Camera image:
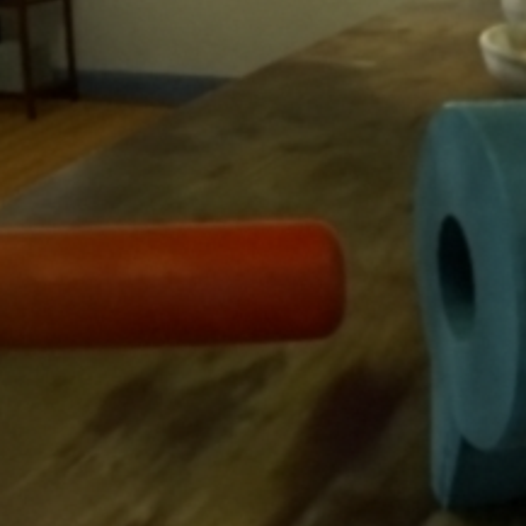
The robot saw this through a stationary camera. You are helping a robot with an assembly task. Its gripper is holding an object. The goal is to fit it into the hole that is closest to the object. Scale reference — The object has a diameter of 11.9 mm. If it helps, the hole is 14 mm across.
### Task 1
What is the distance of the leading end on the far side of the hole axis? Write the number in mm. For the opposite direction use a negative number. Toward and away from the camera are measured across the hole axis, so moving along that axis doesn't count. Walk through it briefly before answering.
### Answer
Leading end at [342, 278], hole at [454, 279]
Gap along the axis ≈ 12.4 mm
Pushed straight in, it lands at [461, 266]
Its miss has a component of 7.7 px toward the camera
Scale that way ≈ 2.58 px/mm
Offset = 7.7 / 2.58 = 3.0 mm
Answer: -3.0
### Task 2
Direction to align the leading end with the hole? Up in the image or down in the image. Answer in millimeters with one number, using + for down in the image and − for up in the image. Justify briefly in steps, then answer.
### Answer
Leading end at [342, 278], hole at [454, 279]
Gap along the axis ≈ 12.4 mm
Pushed straight in, it lands at [461, 266]
Its miss has a component of 11.5 px up in the image
Scale that way ≈ 9.43 px/mm
Offset = 11.5 / 9.43 = 1.2 mm
Answer: +1.2
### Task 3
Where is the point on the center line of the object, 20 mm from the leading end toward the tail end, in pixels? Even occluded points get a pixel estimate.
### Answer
[143, 286]
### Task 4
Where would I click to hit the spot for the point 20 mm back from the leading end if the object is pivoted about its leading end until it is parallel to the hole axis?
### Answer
[144, 295]
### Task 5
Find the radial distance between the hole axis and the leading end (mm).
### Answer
3.2
